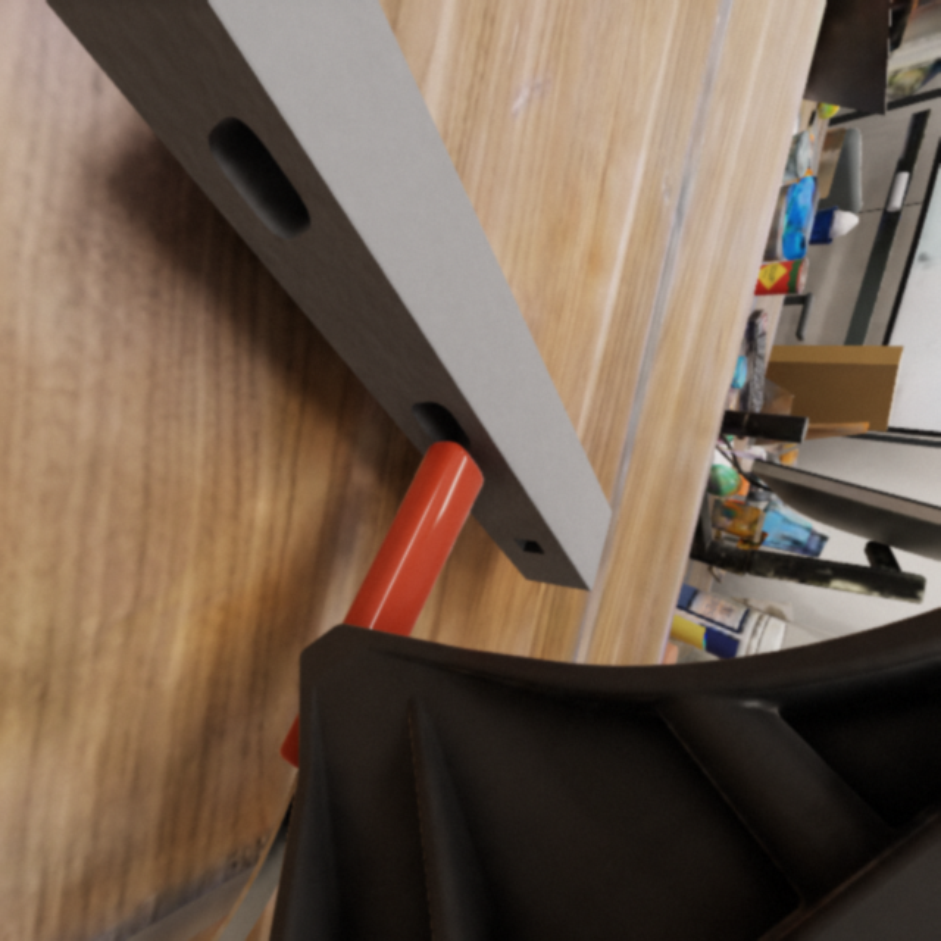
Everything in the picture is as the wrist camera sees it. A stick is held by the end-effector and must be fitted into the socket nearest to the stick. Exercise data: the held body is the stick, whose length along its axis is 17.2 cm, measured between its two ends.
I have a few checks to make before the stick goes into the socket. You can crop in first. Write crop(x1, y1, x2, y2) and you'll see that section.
crop(310, 360, 600, 650)
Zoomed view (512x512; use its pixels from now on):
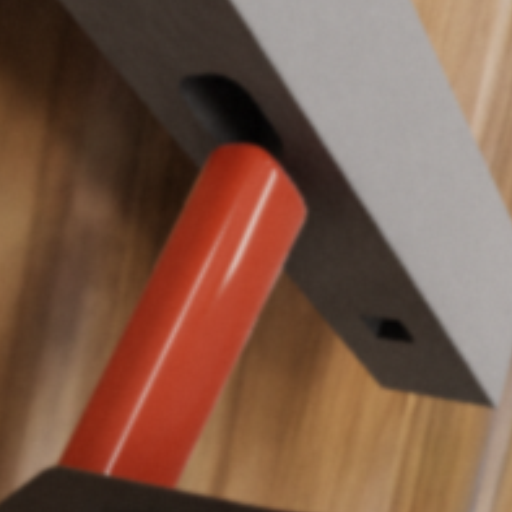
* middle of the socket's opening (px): (232,119)
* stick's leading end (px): (266,171)
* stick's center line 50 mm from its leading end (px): (132,439)
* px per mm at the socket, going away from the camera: 3.1
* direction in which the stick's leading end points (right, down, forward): [0.37, -0.79, 0.49]
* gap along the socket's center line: 4.0 mm
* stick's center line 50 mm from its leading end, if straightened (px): (134,439)
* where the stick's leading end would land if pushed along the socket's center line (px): (274,153)
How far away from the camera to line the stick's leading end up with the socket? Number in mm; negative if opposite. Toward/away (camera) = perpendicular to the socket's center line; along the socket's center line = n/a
-3.7
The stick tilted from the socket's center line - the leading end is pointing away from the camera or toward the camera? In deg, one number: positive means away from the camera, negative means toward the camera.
0
